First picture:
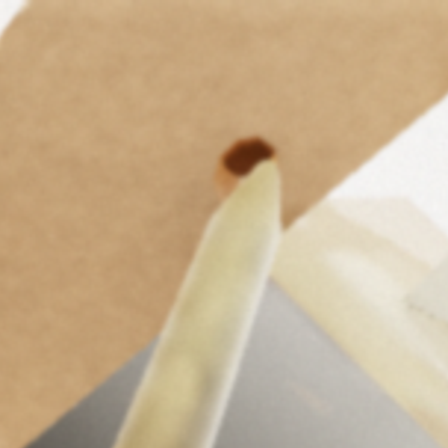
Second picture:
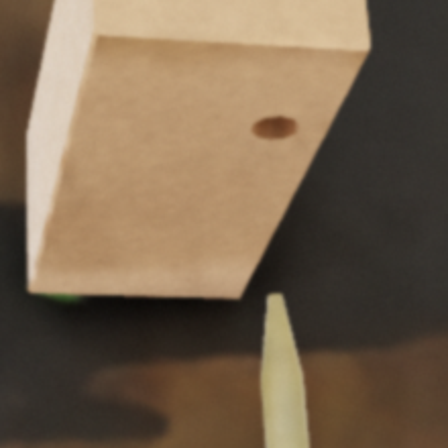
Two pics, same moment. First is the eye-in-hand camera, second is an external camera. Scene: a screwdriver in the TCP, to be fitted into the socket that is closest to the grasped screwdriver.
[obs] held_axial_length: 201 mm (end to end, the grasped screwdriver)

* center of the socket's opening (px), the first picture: (245, 174)
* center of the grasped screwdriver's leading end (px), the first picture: (266, 171)
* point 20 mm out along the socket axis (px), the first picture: (239, 219)
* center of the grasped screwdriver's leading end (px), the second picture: (274, 295)
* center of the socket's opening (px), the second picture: (275, 128)
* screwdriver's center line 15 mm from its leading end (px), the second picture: (284, 399)
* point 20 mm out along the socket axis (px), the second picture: (284, 246)
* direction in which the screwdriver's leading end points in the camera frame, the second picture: [-0.09, -0.97, 0.21]
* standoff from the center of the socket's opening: 30.2 mm
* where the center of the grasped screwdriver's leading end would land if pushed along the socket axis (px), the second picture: (260, 110)
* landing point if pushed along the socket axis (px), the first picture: (269, 111)

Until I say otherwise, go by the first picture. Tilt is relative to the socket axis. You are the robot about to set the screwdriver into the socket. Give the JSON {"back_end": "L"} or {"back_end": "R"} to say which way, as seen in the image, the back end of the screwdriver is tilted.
{"back_end": "L"}

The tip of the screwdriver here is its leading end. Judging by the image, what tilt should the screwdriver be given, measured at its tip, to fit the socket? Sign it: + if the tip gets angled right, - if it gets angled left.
-5°

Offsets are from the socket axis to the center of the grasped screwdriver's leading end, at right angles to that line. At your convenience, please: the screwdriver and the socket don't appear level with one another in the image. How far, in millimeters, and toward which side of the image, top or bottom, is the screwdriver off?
Toward the top, 6.1 mm

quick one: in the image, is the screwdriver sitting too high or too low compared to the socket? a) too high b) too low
a

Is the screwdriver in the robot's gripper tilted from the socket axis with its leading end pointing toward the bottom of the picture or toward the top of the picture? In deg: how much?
up, 12°

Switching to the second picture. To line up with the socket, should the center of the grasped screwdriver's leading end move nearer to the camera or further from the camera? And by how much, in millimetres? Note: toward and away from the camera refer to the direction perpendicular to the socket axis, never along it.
further, 5.9 mm
